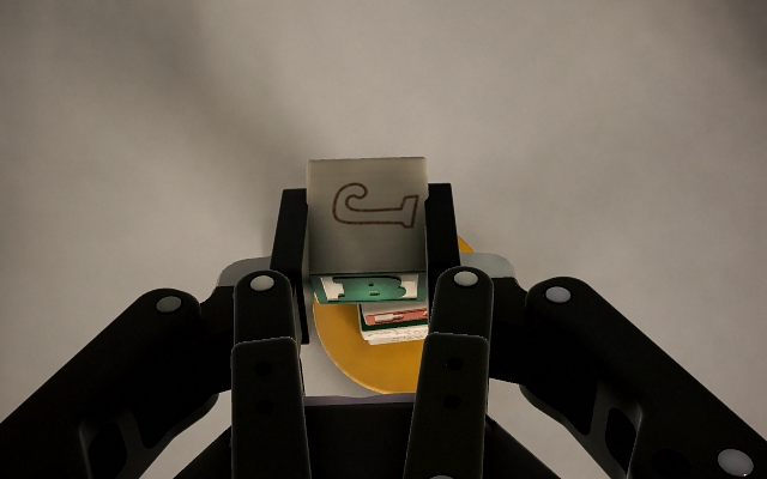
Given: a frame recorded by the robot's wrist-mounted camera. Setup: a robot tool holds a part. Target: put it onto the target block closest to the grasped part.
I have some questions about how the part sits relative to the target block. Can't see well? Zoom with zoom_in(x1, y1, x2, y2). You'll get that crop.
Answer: zoom_in(160, 90, 490, 420)
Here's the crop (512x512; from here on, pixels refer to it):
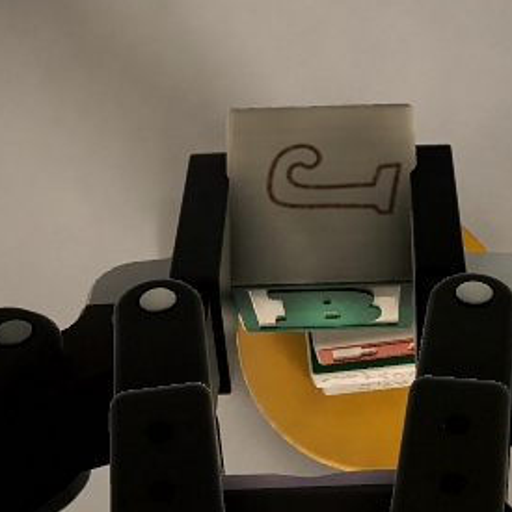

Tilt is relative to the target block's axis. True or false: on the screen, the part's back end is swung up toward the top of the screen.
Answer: True

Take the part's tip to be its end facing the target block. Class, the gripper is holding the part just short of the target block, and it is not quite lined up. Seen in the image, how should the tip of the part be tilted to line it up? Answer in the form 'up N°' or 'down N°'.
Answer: up 8°

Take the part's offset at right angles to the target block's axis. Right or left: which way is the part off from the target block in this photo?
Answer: It's off to the left.

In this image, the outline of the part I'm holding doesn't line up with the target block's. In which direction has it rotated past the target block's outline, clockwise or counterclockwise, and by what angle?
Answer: Clockwise, 6°.

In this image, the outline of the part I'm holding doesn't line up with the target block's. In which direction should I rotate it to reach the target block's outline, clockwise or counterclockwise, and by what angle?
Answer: Counterclockwise, 6°.

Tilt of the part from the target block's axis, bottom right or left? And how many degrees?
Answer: Right, 1°

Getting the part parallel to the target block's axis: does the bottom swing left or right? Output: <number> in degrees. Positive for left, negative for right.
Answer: 1
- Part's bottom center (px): (327, 250)
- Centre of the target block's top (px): (384, 260)
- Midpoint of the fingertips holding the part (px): (323, 195)
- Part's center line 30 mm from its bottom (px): (321, 191)
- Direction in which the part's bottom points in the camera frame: [0.02, 0.33, 0.94]
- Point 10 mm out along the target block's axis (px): (385, 250)

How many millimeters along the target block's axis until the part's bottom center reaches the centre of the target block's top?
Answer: Unclear from nearly end-on: roughly 2 to 26 mm. A side view would help.
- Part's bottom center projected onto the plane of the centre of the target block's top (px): (328, 258)
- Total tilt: 8°
